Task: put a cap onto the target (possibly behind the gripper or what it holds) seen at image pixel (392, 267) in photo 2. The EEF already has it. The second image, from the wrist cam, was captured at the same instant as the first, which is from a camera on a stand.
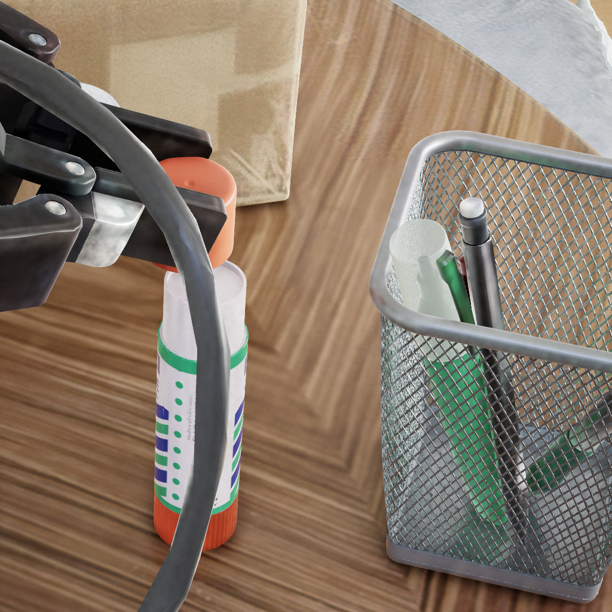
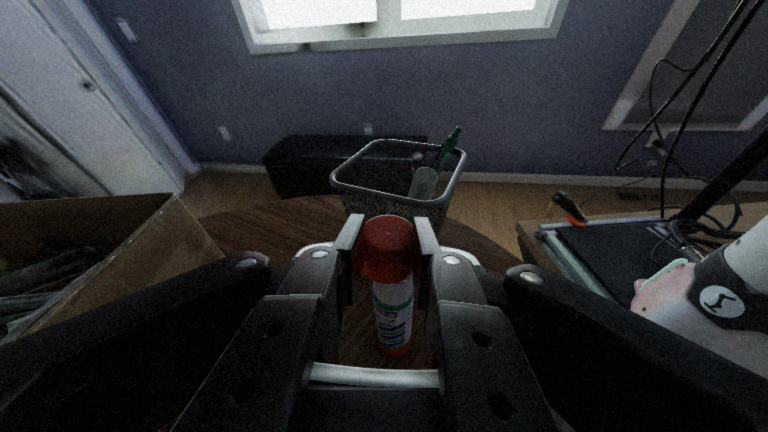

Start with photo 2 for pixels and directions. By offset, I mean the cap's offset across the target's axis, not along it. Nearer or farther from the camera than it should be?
nearer
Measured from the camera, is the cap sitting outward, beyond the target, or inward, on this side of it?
Inward
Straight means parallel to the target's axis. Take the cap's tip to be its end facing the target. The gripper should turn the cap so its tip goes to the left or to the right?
So the tip goes to the right.
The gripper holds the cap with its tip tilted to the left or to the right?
The tip is tilted to the left.
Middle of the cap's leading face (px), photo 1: (186, 243)
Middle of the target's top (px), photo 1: (205, 281)
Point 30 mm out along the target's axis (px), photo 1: (209, 194)
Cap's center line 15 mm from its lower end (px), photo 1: (188, 201)
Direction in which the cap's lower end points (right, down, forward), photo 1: [-0.08, 0.73, 0.67]
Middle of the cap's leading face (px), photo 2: (387, 262)
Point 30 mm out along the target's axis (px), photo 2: (391, 229)
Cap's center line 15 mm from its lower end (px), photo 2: (388, 241)
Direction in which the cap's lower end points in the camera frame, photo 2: [-0.02, 0.76, 0.65]
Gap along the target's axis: 12.2 mm
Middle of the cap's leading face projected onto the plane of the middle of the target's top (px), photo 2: (388, 276)
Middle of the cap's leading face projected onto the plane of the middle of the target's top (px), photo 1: (185, 277)
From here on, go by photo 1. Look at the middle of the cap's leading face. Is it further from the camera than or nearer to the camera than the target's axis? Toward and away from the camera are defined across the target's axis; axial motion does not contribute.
Further
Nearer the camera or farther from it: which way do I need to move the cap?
Nearer the camera.
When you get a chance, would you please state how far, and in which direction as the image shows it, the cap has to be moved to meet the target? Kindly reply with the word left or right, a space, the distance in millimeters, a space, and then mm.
right 5.8 mm
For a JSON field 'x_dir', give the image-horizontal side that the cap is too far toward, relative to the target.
left
